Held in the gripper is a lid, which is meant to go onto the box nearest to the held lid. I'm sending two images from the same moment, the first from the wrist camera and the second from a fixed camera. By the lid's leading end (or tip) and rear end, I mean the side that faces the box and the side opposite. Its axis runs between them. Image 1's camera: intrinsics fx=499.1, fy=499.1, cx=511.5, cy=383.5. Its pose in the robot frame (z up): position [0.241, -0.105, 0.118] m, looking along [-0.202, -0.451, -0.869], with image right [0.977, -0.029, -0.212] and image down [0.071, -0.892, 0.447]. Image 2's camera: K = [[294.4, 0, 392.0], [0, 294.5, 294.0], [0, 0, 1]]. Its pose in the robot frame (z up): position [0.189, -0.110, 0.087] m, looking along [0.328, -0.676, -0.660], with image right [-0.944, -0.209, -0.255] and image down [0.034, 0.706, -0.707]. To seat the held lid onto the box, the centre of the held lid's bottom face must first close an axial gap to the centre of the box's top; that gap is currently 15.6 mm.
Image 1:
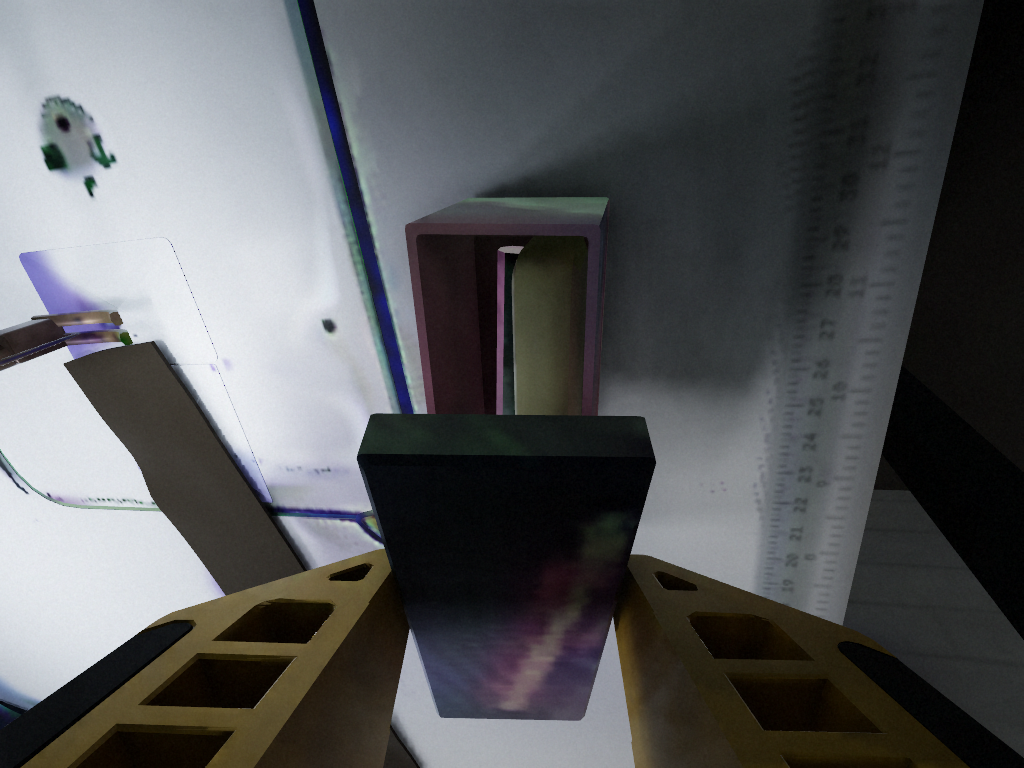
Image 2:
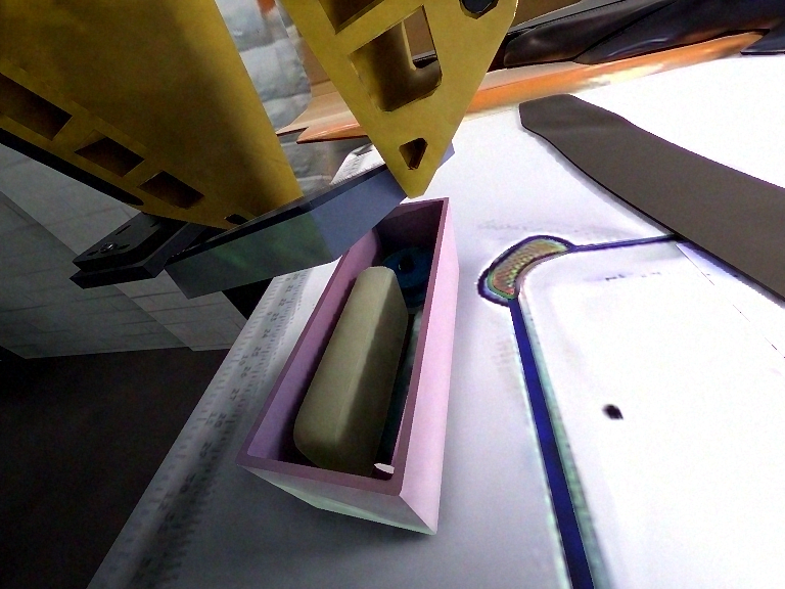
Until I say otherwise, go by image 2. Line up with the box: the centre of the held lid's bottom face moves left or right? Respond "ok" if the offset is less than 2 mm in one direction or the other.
left
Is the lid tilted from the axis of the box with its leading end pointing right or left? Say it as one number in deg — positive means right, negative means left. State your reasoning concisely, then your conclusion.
Leading end at [367, 201]
10 mm back along its center line: [352, 166]
If it were straight, that would be at [355, 167]
The difference has a component of 2.0 px left
At about 3.66 px/mm, that's 2.0 / 3.66 = 0.5 mm
Its rear end leans asin(0.5 / 10) = 3° that way, so its leading end points right
Answer: +3
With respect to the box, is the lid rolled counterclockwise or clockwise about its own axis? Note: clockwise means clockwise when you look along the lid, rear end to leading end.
clockwise
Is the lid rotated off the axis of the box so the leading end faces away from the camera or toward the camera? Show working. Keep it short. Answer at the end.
If it were straight, the lid would be seen about 67° from end-on
It's seen about 84° from end-on
Its rear end leans 84 - 67 = 17° away from the camera, so its leading end points toward the camera
Answer: toward
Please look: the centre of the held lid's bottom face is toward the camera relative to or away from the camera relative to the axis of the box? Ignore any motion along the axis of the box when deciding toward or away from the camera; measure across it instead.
away
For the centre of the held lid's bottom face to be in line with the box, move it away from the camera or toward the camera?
toward
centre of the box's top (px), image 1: [508, 461]
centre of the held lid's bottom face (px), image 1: [509, 593]
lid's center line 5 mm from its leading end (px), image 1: [509, 619]
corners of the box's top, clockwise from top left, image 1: [407, 227], [600, 228], [580, 627], [452, 605]
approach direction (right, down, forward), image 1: [0.21, -0.45, 0.87]
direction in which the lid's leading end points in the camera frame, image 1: [0.02, -0.65, 0.76]
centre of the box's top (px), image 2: [375, 286]
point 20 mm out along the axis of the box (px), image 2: [350, 224]
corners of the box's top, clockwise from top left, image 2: [366, 208], [448, 197], [398, 491], [234, 459]
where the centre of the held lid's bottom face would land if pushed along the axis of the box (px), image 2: [382, 245]
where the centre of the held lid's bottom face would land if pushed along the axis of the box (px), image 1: [524, 536]
